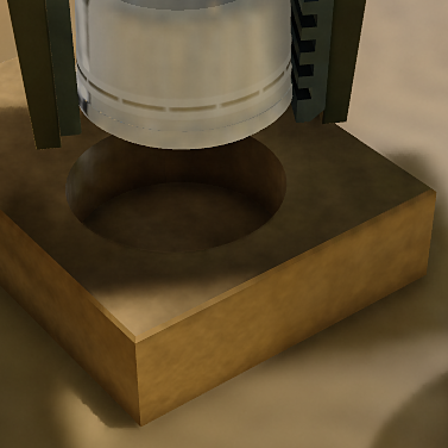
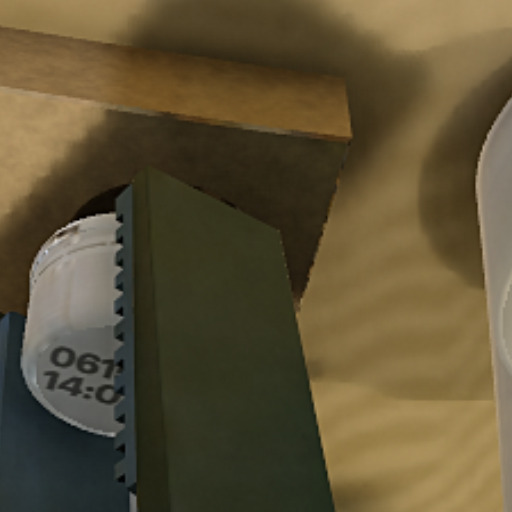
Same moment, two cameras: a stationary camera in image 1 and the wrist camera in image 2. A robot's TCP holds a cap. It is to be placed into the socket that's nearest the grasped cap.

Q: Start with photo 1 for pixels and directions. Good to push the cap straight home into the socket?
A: No. Shift the cap 2 mm left and 6 mm closer to the camera. Then slide it straight in.

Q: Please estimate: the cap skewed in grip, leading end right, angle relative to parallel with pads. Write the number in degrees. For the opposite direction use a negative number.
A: -0.4
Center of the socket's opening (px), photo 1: [176, 182]
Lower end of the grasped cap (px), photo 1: [185, 90]
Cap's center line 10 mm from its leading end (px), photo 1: [183, 28]
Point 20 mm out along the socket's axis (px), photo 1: [171, 63]
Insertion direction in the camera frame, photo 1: [0.03, 0.72, 0.69]
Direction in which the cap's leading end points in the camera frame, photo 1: [0.02, 0.72, 0.69]
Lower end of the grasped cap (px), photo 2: [136, 285]
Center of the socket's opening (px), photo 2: [163, 255]
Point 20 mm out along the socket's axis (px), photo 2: [154, 348]
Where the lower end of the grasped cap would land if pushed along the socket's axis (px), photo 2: [142, 231]
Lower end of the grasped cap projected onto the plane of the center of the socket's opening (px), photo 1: [186, 159]
